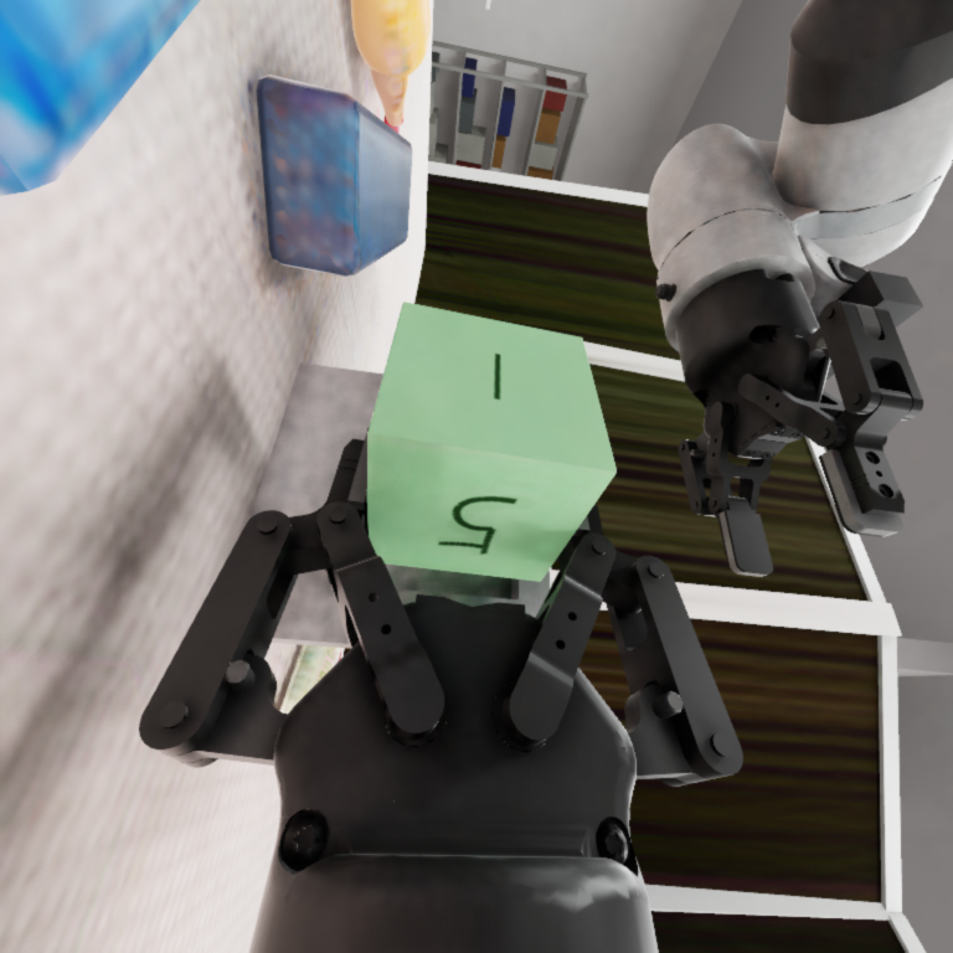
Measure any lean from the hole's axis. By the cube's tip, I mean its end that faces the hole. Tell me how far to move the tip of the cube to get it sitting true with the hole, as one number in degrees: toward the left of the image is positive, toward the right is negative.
-2°
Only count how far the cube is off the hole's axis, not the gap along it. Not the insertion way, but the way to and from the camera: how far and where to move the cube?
3.4 mm closer to the camera
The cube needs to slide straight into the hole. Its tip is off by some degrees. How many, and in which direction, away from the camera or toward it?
14 degrees, toward the camera.
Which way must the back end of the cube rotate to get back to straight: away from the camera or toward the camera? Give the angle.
Toward the camera, 14°
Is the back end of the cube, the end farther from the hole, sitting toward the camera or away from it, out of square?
Away from it
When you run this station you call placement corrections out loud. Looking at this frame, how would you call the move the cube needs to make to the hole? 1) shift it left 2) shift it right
1
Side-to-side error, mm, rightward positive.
5.4 mm
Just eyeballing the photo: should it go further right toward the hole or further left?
It should go further left.
